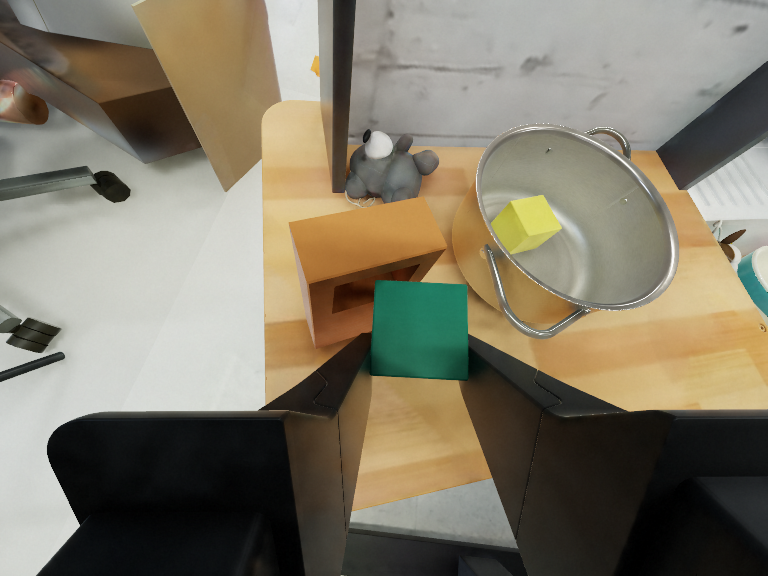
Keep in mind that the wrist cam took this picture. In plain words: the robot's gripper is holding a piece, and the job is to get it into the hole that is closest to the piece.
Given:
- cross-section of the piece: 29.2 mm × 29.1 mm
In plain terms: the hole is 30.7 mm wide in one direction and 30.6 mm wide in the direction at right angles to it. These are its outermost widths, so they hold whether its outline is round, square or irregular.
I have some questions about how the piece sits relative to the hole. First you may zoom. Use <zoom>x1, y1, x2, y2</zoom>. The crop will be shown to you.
<zoom>270, 160, 570, 460</zoom>
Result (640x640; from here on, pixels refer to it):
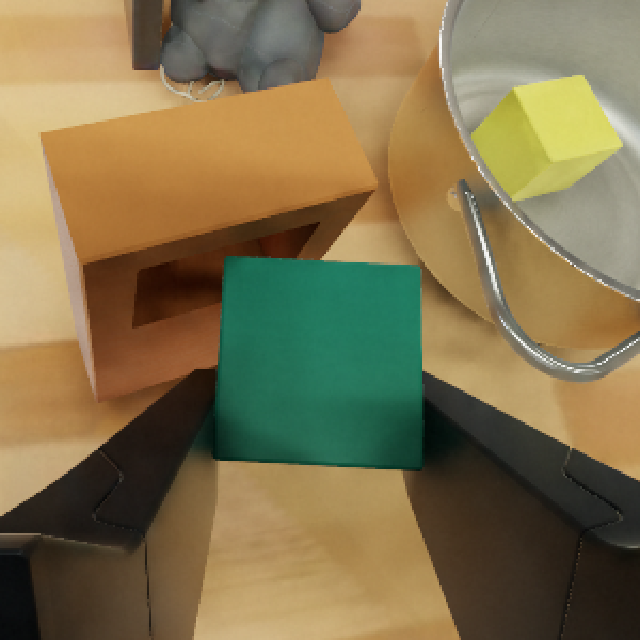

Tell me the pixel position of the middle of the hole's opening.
(218, 279)

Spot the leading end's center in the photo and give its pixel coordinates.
(312, 281)

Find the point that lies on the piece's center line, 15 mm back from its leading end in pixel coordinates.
(310, 370)

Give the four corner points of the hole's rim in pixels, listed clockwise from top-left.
(137, 270), (321, 221), (276, 286), (131, 328)

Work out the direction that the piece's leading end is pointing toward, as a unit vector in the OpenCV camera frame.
[0.05, -0.97, 0.24]

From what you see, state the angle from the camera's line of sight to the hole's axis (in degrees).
73

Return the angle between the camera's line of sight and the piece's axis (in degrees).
77

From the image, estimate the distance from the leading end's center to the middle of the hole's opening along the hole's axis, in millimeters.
7.1

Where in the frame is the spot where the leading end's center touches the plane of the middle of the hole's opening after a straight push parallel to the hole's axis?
(297, 244)

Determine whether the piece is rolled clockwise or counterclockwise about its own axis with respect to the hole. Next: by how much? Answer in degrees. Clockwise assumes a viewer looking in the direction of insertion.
12° counterclockwise

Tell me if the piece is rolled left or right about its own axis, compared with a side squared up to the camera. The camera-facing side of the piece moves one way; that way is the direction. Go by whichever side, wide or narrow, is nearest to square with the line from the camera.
right

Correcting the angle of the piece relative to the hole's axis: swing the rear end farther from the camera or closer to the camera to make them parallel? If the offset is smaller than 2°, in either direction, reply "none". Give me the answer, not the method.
none

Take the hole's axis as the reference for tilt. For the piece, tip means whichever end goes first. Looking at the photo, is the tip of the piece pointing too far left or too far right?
It's pointing too far right.

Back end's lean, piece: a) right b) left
b

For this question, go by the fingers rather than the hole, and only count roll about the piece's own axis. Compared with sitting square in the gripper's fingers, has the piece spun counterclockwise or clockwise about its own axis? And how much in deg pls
0°

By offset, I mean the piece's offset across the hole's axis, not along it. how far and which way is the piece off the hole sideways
15.1 mm right

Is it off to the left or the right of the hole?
right

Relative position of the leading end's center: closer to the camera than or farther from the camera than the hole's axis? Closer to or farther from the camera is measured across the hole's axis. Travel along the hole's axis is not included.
closer

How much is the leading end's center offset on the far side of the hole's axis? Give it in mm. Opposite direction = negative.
-2.2

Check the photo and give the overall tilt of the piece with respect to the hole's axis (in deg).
23
